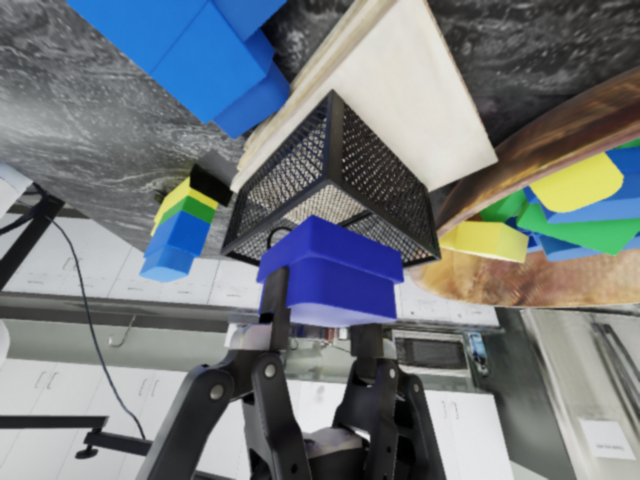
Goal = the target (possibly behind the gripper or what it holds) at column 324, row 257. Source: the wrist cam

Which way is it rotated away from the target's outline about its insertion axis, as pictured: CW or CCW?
CCW
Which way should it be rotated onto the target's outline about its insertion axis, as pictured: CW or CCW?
CW
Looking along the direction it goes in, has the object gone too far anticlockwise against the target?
Yes
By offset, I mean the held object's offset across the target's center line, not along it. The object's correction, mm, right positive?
-1.4 mm
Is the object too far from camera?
No
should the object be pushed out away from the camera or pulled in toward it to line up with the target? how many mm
pushed out away from the camera, 6.4 mm
